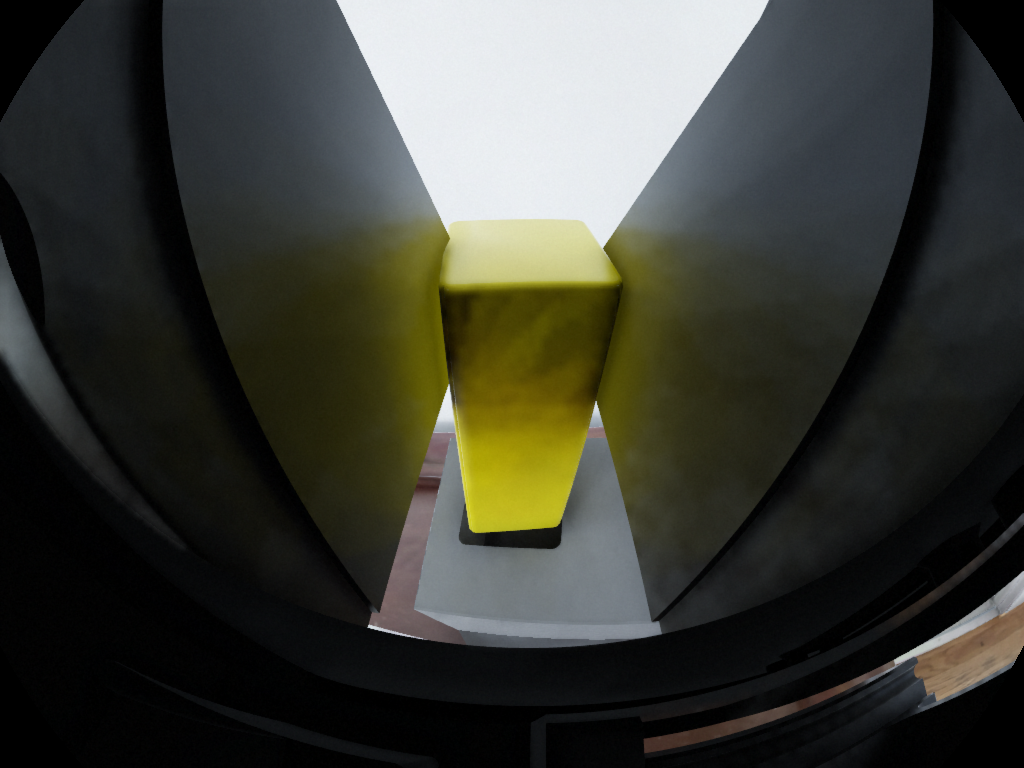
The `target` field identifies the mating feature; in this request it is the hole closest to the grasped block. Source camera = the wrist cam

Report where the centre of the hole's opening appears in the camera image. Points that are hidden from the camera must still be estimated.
(513, 499)
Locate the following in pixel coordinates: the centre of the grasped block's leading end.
(511, 491)
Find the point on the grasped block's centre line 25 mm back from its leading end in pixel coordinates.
(514, 444)
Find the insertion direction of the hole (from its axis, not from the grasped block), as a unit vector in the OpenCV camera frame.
[0.15, 0.66, 0.73]
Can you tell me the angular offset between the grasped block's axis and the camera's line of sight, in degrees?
30
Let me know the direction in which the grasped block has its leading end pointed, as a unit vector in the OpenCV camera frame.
[-0.03, 0.71, 0.70]
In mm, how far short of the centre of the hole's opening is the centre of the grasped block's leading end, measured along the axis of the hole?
5.8 mm
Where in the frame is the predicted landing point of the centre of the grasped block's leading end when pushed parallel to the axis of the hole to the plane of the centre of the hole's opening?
(514, 499)
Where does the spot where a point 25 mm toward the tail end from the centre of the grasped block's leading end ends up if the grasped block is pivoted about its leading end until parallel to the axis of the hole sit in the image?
(496, 449)
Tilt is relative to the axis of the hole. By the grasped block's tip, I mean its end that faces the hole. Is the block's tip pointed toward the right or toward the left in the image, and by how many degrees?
Toward the left, 11°
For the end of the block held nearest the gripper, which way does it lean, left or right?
right
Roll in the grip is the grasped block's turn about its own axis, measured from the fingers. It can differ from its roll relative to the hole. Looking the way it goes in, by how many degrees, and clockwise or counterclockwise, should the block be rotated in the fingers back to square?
It should be rotated 7° clockwise back to square.
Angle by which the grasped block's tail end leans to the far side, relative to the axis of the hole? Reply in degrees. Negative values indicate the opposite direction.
0
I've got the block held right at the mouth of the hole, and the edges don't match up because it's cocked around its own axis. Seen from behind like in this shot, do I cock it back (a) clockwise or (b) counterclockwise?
a
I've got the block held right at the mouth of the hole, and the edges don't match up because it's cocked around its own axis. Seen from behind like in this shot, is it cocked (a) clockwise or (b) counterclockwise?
b
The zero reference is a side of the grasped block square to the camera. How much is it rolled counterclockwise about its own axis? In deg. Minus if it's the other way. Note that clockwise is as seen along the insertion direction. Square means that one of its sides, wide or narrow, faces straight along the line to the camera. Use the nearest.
8
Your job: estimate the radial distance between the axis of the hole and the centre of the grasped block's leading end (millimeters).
0.3
